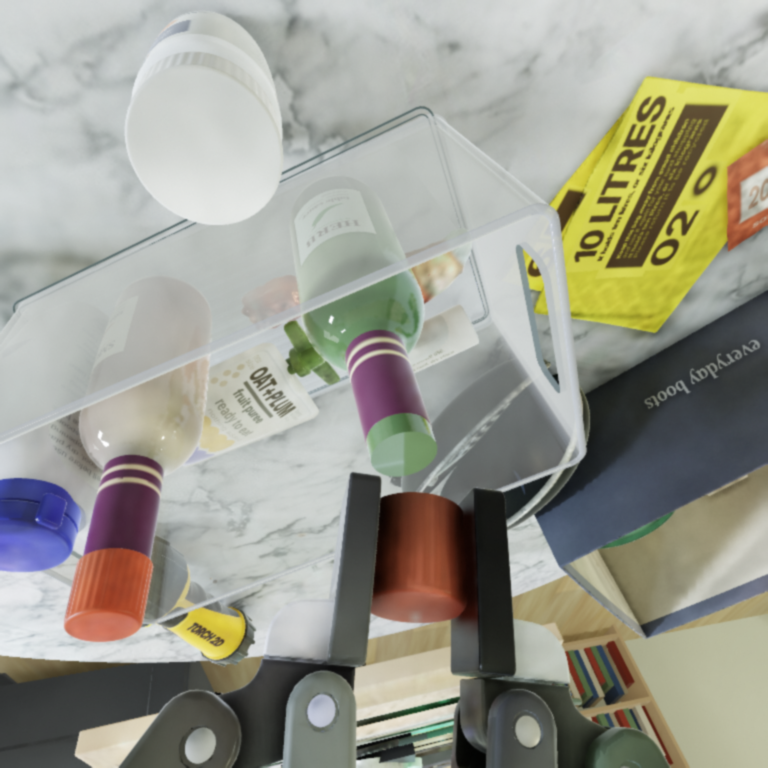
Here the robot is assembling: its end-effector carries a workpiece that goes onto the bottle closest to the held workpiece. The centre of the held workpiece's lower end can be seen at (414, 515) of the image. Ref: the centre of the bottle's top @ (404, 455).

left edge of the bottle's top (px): (371, 464)
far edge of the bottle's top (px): (409, 475)
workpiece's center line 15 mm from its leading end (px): (414, 576)
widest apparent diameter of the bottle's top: 68 px
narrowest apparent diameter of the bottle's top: 43 px
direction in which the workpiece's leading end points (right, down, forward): [0.05, -0.76, 0.65]
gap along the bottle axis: 27.8 mm
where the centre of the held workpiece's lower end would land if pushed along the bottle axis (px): (391, 432)
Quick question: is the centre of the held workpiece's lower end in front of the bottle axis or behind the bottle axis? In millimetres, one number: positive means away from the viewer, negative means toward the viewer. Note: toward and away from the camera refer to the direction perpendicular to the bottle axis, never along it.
-11.8
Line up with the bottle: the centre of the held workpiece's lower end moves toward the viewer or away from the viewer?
away
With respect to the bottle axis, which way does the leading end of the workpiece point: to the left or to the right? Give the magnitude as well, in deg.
15° right
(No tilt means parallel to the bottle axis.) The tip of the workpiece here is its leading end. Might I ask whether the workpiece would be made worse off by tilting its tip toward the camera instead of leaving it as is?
Yes
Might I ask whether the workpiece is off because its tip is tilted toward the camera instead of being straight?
Yes
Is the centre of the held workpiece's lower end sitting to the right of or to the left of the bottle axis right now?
left
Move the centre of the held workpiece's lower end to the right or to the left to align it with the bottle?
right
